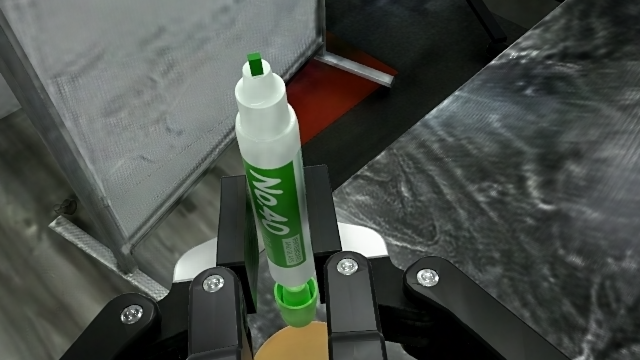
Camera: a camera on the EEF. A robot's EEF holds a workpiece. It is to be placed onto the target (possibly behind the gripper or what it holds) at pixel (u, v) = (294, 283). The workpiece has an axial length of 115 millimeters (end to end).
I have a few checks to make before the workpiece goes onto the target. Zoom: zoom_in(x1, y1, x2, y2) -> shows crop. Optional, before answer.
zoom_in(260, 210, 360, 310)
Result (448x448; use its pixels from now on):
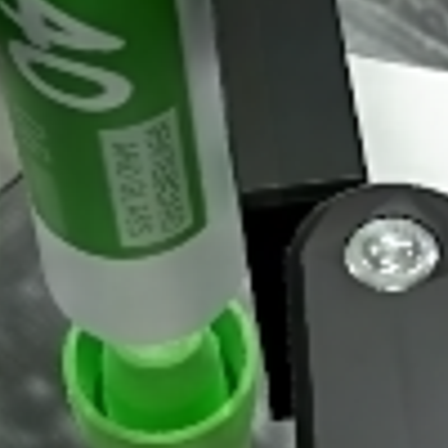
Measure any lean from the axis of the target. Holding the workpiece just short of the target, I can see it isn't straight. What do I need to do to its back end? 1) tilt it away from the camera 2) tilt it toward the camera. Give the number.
1
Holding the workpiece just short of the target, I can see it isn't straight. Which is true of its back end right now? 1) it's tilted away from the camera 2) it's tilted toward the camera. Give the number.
2
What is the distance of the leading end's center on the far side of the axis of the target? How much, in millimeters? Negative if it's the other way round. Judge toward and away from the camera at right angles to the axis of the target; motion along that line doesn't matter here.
-0.6
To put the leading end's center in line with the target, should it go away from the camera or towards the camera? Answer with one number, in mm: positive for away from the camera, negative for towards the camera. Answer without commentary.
+0.6
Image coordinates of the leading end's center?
[146, 253]
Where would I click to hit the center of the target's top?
[156, 327]
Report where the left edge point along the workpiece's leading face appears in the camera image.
[43, 268]
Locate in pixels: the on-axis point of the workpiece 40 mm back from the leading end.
[106, 34]
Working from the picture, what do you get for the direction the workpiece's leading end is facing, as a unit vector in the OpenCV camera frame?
[0.03, 0.54, 0.84]
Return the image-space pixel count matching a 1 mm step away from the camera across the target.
9.5
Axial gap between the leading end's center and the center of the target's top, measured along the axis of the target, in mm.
15.1 mm
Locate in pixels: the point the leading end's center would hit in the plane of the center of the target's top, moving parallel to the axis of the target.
[156, 333]
